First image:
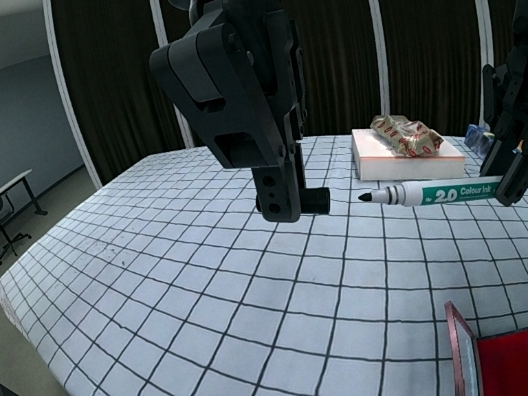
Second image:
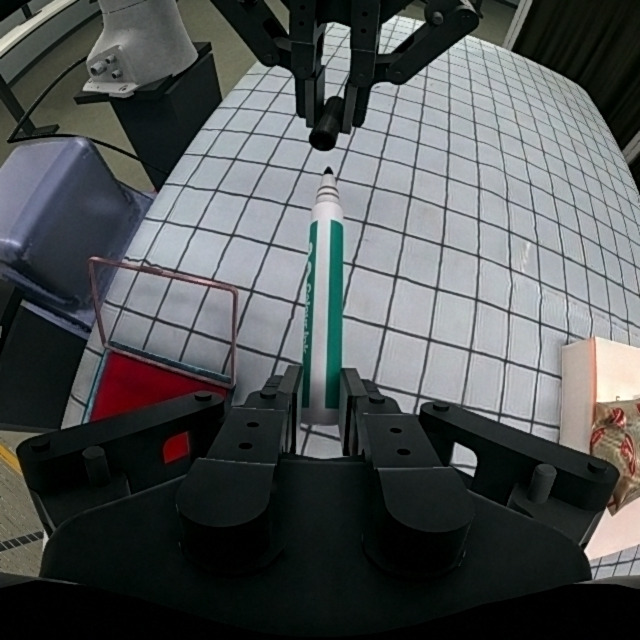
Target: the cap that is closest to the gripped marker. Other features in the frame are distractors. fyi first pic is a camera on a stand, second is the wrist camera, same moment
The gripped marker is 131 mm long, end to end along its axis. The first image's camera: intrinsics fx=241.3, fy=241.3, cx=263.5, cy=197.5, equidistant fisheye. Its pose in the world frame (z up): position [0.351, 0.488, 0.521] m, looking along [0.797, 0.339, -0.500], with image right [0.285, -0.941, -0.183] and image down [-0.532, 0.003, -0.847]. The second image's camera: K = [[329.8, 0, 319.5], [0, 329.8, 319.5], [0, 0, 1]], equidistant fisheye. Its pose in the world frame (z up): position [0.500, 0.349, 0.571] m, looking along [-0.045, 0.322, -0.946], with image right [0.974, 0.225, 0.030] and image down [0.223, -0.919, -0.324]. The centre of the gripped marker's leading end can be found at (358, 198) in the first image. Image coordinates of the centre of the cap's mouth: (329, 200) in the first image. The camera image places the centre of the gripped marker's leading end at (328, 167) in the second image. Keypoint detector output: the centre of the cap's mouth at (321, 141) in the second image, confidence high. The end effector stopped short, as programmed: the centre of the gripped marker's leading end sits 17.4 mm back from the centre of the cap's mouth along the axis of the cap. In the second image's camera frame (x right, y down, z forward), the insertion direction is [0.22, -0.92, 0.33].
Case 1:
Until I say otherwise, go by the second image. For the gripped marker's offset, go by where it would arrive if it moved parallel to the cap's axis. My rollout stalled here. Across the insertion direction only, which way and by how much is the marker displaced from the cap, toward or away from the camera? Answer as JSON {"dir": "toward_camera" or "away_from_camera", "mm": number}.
{"dir": "away_from_camera", "mm": 1.6}

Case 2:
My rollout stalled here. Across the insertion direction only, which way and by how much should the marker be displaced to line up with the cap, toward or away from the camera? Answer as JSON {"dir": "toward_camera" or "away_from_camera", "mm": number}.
{"dir": "toward_camera", "mm": 1.6}

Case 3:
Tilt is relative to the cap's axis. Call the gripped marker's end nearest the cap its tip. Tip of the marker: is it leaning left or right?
Left.

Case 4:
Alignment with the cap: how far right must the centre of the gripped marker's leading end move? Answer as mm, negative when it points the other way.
-8.3

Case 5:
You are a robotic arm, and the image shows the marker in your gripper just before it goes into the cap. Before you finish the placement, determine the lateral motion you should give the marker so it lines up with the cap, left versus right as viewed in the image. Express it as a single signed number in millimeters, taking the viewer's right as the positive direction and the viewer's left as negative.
-8.3 mm
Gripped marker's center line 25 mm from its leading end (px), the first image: (395, 195)
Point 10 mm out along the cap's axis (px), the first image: (346, 200)
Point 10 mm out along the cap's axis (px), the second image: (317, 152)
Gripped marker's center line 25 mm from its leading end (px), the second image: (327, 202)
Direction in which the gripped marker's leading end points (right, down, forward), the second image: [0.04, -0.96, 0.29]
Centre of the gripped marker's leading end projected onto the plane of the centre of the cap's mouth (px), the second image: (334, 148)
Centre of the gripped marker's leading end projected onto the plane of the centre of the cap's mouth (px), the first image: (330, 198)

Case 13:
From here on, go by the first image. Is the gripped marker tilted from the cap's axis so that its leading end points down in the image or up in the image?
Down

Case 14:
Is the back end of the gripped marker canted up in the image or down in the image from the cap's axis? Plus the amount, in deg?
3.3° up

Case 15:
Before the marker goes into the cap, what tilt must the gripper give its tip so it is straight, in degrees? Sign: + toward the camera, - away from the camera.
-10.9°

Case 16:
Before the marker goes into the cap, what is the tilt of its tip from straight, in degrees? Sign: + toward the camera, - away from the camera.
+10.9°
